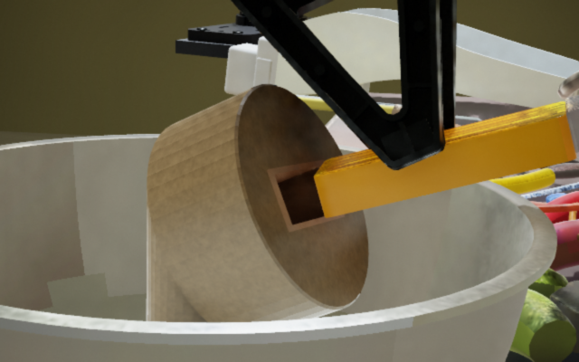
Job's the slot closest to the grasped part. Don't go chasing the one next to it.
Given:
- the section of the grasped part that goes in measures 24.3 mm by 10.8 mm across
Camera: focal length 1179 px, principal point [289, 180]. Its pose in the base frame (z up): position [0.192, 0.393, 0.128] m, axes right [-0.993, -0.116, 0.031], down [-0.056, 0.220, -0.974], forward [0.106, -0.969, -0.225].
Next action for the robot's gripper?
Tilt the grasped part's tail end 8° toward the top of the picture and 12° nearer to the camera, pivoting on its leading end. Twist it 11° clockwise, as seen from its tail end. Shift the grasped part 3 mm nearer to the camera. Then guide it straight in.
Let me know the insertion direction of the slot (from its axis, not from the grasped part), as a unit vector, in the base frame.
[0.85, -0.27, -0.45]
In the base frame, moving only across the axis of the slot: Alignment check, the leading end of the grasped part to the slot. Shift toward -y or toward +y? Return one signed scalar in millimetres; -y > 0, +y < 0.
-3
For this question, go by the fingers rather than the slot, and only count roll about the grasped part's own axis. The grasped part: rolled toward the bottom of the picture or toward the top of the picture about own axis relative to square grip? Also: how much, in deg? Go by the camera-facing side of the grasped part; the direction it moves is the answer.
down, 19°
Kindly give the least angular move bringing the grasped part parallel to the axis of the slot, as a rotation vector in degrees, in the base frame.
[-2, 10, -10]
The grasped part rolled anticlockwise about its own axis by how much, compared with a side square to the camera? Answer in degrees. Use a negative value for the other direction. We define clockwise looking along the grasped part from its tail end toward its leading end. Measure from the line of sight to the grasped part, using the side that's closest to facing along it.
10
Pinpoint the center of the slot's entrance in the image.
[307, 194]
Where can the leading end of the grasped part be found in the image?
[322, 188]
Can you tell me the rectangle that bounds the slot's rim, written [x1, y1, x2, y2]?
[274, 165, 338, 225]
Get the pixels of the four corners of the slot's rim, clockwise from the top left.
[274, 174], [321, 165], [338, 212], [292, 225]
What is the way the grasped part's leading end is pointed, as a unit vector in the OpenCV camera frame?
[-0.94, 0.22, 0.26]
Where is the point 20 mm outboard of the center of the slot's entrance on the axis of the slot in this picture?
[375, 167]
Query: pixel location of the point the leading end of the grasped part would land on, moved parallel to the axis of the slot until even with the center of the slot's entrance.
[313, 191]
